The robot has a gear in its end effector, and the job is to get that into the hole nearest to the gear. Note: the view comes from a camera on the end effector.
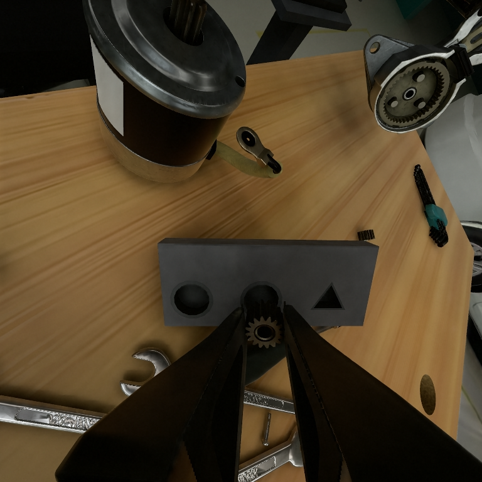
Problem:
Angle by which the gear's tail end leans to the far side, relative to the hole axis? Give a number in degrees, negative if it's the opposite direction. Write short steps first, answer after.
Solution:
If it were straight, the gear would be seen about 36° from end-on
It's seen about 39° from end-on
Its tail end leans 39 - 36 = 3° to the far side, so its leading end points to the near side
Answer: 3

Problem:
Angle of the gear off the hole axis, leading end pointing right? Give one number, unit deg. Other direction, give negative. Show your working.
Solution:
Leading end at (264, 314)
10 mm back along its center line: (264, 328)
If it were straight, that would be at (267, 327)
The difference has a component of 3.1 px left
At about 2.11 px/mm, that's 3.1 / 2.11 = 1.5 mm
Its tail end leans asin(1.5 / 10) = 9° that way, so its leading end points right
Answer: 9

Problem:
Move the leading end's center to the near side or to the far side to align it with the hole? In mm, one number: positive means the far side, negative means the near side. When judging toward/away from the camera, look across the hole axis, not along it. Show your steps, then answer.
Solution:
Leading end at (264, 314), hole at (261, 300)
Gap along the axis ≈ 13.3 mm
Pushed straight in, it lands at (261, 300)
Its miss has a component of 0.0 px to the far side
Scale that way ≈ 1.51 px/mm
Offset = 0.0 / 1.51 = 0.0 mm
Answer: 0.0
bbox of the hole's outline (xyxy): [244, 284, 278, 315]
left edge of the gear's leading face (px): (247, 316)
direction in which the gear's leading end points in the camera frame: [0.11, -0.32, 0.94]
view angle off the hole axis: 32 deg
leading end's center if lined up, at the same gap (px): (264, 314)
